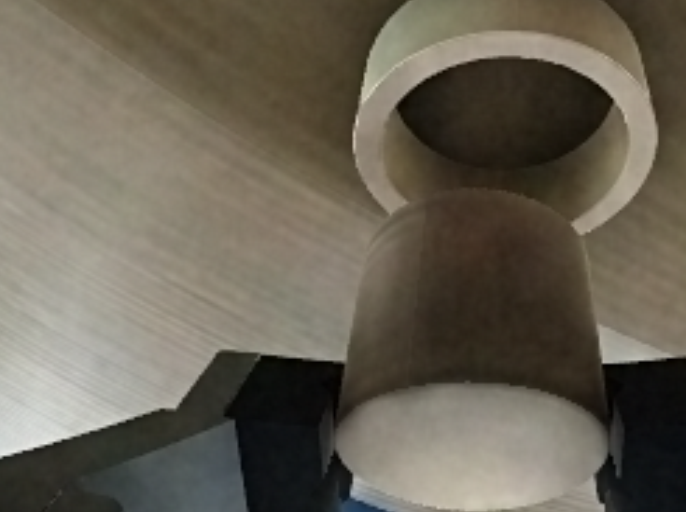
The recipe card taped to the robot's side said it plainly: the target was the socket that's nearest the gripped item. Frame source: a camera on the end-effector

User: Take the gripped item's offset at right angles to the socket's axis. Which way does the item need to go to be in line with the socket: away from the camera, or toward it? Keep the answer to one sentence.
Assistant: It needs to go toward the camera.

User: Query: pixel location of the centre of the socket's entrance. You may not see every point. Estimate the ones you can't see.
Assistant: (506, 156)

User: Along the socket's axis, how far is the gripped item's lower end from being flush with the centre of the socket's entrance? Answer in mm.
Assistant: 10.4 mm

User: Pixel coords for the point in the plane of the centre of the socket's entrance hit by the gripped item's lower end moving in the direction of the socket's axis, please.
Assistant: (477, 210)

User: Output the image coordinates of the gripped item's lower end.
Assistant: (476, 267)

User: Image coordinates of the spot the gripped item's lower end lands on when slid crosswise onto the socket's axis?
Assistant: (507, 214)

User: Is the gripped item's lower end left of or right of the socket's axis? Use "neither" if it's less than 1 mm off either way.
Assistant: Left

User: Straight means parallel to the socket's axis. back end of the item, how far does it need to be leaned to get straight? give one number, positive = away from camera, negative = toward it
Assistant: +5.8°

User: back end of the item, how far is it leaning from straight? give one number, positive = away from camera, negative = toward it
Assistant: -5.8°
